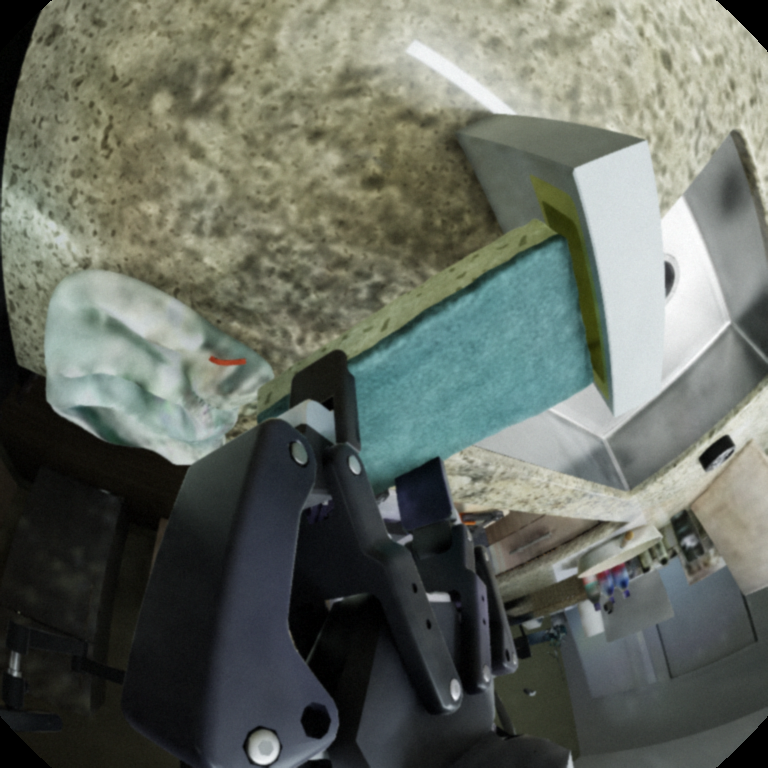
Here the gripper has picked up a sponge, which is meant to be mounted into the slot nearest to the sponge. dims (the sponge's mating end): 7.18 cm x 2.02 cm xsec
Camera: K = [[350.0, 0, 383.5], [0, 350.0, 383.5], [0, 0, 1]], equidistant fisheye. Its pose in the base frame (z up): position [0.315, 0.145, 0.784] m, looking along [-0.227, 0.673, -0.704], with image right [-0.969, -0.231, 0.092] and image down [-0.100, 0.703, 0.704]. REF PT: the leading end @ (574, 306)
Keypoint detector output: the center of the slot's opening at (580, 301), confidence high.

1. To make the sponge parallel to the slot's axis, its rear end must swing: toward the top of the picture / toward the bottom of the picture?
Up
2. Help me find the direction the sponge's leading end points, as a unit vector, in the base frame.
[-0.70, -0.71, -0.07]
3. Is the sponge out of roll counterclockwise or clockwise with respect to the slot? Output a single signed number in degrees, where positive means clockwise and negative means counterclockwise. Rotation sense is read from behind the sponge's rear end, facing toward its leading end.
0
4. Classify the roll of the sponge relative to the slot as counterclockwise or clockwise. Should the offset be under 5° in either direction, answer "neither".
neither
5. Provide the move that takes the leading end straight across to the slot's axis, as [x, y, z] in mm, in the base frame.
[2.0, -2.0, 1.8]
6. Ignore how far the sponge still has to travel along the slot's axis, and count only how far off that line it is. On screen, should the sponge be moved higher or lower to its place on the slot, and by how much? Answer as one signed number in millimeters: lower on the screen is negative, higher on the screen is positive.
+1 mm
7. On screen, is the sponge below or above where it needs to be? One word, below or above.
below
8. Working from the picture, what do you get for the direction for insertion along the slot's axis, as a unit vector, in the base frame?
[-0.71, -0.71, 0.00]
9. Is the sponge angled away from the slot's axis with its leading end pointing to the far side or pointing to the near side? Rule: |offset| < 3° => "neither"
neither
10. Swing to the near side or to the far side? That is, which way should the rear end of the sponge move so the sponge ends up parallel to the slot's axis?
Far side
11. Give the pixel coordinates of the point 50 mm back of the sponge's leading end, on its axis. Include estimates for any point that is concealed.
(457, 372)
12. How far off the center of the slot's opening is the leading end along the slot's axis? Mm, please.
2 mm
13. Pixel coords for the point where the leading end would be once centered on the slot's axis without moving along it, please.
(575, 303)
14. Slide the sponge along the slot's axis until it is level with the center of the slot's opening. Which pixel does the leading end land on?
(579, 304)
